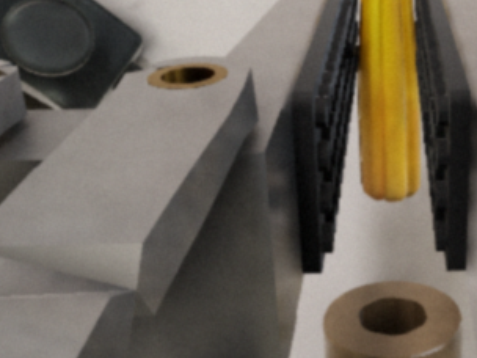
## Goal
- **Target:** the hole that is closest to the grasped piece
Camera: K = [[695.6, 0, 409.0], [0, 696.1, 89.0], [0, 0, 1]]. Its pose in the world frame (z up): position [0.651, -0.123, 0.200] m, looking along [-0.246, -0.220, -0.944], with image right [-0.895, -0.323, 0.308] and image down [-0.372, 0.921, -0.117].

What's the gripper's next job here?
Swing the grasped piece's rear end 5.3° further from the camera, pivoting on its leading end. Then push it straight in.
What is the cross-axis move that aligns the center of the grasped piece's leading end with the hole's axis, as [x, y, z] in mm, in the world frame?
[0.1, 0.1, 0.2]
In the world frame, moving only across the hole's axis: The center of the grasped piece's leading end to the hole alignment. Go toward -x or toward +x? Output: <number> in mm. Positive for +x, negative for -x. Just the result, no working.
0
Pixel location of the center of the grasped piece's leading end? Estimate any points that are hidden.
(390, 192)
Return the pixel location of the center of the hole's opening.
(392, 315)
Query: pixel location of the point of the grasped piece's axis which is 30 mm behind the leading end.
(387, 55)
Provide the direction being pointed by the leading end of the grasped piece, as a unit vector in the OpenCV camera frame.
[0.01, 0.95, 0.32]
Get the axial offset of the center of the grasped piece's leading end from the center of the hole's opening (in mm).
29 mm
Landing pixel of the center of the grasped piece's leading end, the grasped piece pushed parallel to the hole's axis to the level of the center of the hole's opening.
(392, 314)
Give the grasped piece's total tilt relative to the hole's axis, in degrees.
5.3°
